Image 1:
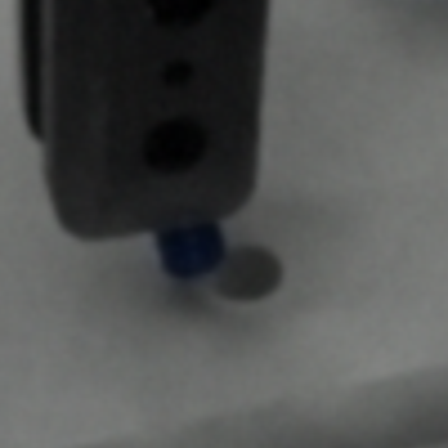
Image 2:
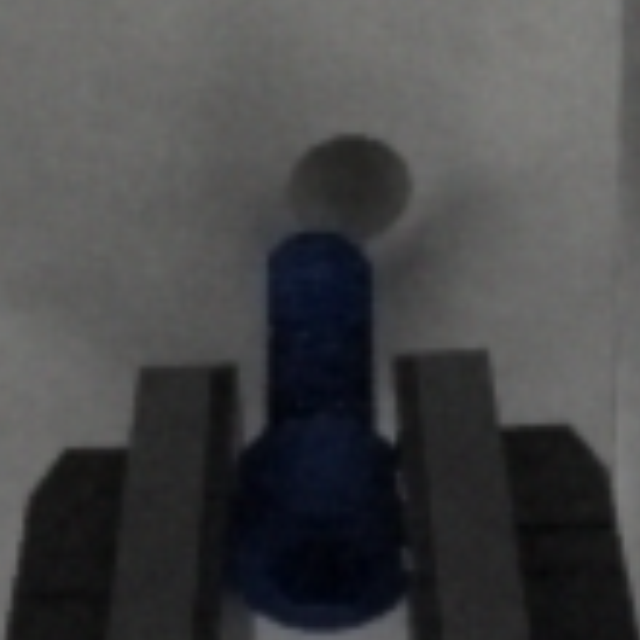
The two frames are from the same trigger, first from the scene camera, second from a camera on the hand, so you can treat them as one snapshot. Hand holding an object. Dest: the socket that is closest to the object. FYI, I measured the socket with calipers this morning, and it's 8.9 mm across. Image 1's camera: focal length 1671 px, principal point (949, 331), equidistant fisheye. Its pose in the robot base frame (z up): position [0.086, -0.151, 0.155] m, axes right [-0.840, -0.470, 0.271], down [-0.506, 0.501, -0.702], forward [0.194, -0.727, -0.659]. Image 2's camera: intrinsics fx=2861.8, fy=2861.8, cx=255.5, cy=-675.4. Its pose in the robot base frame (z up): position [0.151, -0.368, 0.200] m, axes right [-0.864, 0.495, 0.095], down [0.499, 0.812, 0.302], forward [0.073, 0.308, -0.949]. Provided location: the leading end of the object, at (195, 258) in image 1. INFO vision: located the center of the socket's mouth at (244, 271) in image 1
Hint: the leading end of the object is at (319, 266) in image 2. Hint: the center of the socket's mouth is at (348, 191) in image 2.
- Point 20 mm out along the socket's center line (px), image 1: (243, 135)
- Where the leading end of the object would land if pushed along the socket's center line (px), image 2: (317, 256)
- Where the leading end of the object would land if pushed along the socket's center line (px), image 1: (195, 266)
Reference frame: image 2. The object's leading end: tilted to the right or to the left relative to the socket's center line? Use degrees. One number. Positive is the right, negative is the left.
8.0
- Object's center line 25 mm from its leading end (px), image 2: (321, 554)
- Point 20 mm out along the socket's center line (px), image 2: (386, 367)
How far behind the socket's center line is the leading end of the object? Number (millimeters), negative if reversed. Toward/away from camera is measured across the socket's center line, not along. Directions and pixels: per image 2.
4.9
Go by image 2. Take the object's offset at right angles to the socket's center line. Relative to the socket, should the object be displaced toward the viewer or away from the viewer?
Toward the viewer
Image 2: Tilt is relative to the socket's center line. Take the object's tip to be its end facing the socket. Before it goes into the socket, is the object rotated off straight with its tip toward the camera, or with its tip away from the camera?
It's rotated with its tip toward the camera.
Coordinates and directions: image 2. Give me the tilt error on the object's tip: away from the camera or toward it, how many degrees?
Toward the camera, 9.2°
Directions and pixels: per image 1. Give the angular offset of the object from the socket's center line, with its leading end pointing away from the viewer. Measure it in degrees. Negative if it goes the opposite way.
-4.2
